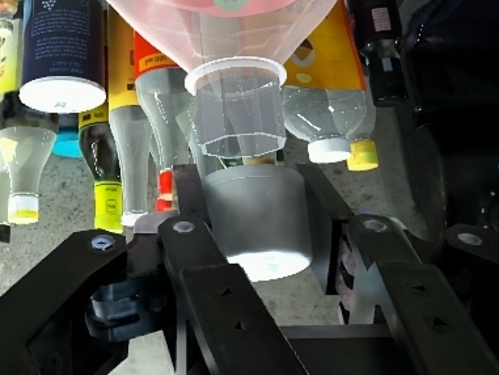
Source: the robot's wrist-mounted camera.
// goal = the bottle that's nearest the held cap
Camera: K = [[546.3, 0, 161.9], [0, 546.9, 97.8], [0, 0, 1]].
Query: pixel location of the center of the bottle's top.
[242, 146]

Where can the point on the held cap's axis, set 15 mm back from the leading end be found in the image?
[254, 237]

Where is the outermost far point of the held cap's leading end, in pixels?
[250, 208]

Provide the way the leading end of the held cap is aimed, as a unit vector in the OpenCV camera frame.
[-0.04, -0.83, 0.55]

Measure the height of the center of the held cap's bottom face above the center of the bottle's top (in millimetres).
12.8

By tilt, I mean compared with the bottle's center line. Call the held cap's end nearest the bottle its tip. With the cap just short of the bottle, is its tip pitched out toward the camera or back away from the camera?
Back away from the camera

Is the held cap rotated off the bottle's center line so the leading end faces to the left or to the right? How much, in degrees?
1° left

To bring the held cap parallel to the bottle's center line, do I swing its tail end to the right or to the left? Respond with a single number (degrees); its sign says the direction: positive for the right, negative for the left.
-1
